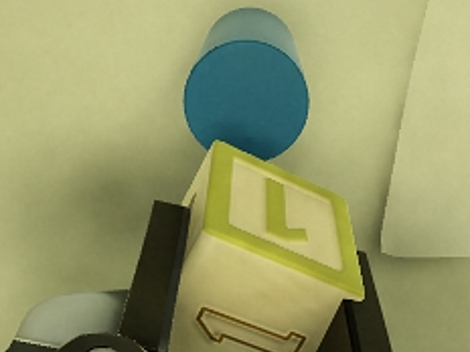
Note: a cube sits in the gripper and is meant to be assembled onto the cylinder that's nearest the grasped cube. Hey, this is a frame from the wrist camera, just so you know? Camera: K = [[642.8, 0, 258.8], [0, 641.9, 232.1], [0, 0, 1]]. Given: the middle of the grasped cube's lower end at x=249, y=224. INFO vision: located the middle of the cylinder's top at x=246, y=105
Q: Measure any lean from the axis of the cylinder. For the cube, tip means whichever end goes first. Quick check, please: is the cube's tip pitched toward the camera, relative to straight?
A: Yes
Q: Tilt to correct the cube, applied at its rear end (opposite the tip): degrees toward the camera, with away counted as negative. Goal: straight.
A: 11°
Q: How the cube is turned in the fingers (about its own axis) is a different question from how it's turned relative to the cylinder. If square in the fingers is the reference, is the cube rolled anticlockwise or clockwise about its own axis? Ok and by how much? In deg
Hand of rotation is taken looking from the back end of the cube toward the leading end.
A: clockwise, 10°
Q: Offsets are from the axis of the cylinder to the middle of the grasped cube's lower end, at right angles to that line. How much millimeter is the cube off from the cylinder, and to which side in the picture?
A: 2 mm to the right
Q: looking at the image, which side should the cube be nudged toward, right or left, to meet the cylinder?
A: left
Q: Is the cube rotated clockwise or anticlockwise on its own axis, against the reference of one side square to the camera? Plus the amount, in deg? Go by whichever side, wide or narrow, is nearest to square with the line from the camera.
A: clockwise, 24°
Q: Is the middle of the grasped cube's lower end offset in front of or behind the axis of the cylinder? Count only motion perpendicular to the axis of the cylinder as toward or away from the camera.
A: behind
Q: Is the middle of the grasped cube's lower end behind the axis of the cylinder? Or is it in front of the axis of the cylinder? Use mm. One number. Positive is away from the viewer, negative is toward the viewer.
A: 19
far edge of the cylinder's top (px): x=243, y=165
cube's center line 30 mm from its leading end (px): x=245, y=327
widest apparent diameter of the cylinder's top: 127 px
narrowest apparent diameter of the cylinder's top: 122 px
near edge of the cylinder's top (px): x=249, y=39
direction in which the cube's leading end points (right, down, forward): [0.01, -0.59, 0.80]
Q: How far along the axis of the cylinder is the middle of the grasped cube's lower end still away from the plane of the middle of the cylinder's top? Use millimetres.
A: Unclear from nearly end-on: roughly 13 to 29 mm. A look from the side would settle it.
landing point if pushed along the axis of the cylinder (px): x=251, y=181
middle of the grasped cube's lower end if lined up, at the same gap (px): x=244, y=137
